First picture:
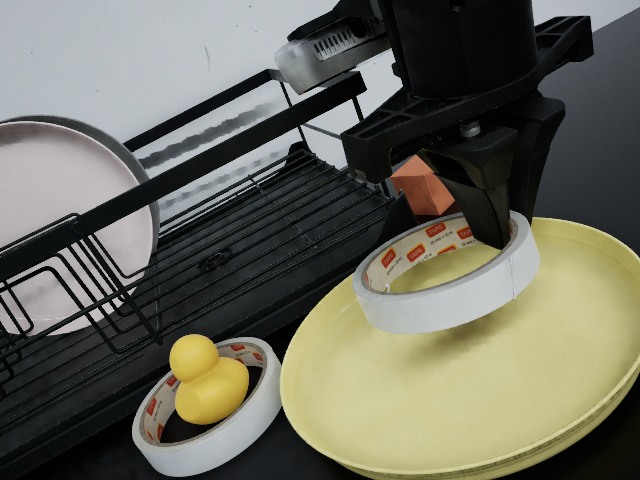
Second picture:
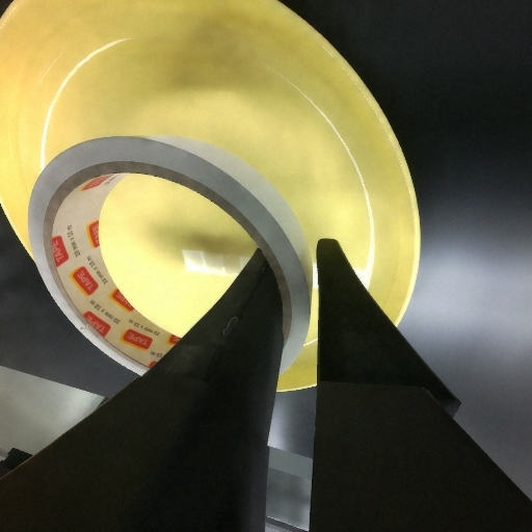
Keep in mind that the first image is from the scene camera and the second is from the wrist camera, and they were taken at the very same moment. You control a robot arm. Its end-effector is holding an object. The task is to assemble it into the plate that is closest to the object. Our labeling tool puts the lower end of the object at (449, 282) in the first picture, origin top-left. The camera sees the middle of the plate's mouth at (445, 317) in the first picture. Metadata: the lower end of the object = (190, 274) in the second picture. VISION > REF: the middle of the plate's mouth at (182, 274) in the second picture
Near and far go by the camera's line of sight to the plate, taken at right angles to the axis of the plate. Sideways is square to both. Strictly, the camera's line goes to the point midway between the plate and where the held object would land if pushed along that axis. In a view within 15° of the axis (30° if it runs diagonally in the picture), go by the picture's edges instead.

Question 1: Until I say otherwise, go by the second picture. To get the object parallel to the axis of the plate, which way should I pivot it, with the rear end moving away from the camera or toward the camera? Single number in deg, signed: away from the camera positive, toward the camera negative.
6

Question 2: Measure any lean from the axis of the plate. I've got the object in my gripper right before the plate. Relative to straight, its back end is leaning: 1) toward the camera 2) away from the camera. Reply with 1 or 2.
1

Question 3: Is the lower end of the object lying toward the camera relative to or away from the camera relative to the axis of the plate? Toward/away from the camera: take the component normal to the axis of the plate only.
Toward

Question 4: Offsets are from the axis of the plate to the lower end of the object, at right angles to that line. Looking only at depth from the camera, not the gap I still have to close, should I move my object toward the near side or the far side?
Toward the far side.

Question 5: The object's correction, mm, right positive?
-2.4 mm
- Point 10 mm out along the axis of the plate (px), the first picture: (439, 301)
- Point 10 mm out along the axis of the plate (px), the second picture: (170, 288)
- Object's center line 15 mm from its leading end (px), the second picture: (169, 297)
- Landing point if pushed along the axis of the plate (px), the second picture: (203, 259)
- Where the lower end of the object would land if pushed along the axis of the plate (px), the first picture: (455, 298)

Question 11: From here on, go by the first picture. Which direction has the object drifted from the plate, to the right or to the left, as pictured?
It has drifted to the right.
